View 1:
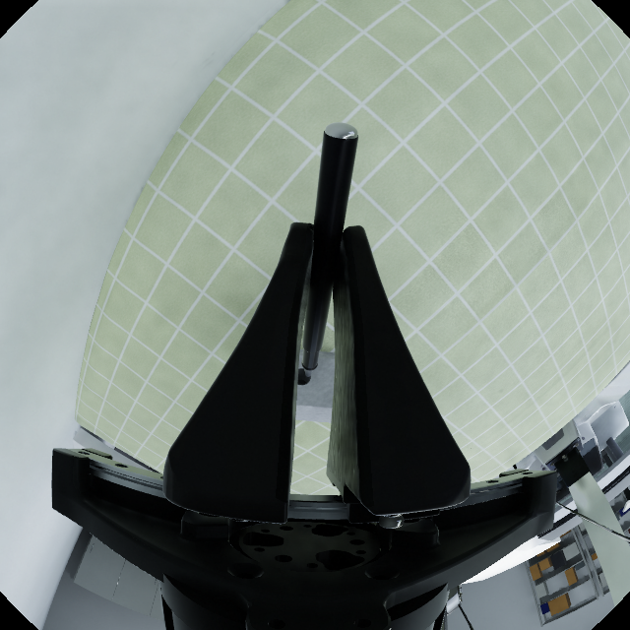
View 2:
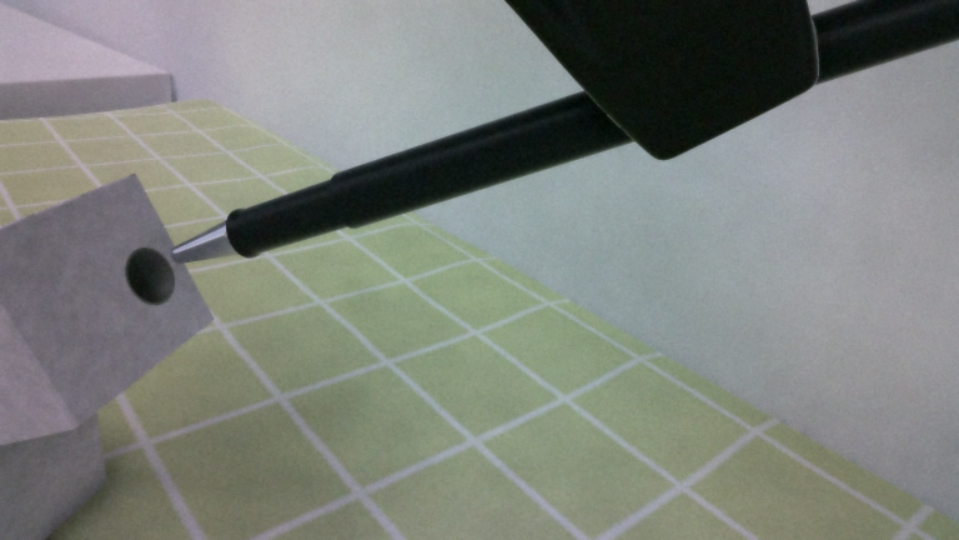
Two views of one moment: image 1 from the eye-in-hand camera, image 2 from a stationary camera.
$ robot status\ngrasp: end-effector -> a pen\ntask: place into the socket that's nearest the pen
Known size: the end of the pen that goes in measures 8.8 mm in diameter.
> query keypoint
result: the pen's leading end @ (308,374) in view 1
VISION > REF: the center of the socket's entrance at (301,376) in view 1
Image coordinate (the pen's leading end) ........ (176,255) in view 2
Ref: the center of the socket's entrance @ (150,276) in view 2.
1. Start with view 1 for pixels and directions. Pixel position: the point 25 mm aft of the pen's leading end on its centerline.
(310,355)
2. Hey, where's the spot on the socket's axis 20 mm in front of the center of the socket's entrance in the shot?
(303,363)
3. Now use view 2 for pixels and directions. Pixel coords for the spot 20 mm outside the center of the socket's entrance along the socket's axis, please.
(231,250)
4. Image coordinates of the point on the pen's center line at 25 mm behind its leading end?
(289,219)
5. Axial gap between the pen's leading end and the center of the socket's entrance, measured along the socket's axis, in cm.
1.16 cm
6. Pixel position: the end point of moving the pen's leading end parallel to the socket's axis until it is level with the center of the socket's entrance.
(130,270)
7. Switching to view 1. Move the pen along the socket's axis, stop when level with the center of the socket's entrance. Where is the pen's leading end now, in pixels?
(307,381)
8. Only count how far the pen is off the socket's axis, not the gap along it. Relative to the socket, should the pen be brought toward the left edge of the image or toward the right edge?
It should be brought toward the left edge.
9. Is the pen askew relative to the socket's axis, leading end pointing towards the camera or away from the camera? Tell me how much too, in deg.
0.5° towards
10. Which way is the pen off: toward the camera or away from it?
Toward the camera, 2.7 mm.
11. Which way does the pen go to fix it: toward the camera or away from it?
Away from the camera, 2.7 mm.
